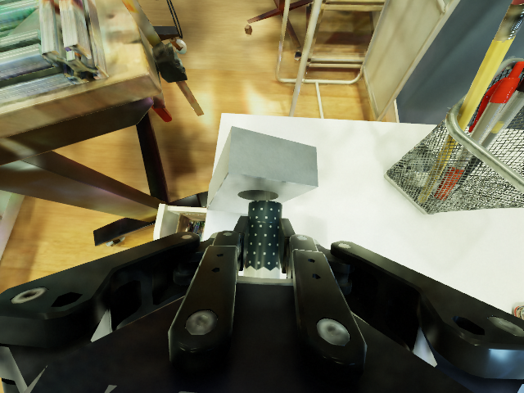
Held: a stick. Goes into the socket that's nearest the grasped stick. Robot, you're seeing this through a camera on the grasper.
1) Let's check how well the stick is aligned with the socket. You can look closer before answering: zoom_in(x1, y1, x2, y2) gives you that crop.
zoom_in(220, 150, 360, 290)
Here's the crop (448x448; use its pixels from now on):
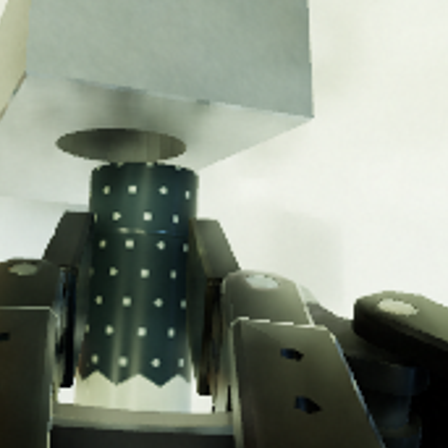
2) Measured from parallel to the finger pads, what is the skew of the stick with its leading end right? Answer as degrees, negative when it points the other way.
-1
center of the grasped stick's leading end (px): (144, 173)
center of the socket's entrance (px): (121, 147)
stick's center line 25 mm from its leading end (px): (140, 279)
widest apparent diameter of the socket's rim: 131 px
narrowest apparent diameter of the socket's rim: 34 px
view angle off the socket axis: 75°
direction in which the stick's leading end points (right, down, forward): [0.04, -0.97, 0.24]
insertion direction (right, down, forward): [0.03, -0.96, 0.26]
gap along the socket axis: 6.0 mm
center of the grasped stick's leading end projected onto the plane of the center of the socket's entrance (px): (145, 148)
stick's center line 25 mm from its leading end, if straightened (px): (142, 279)
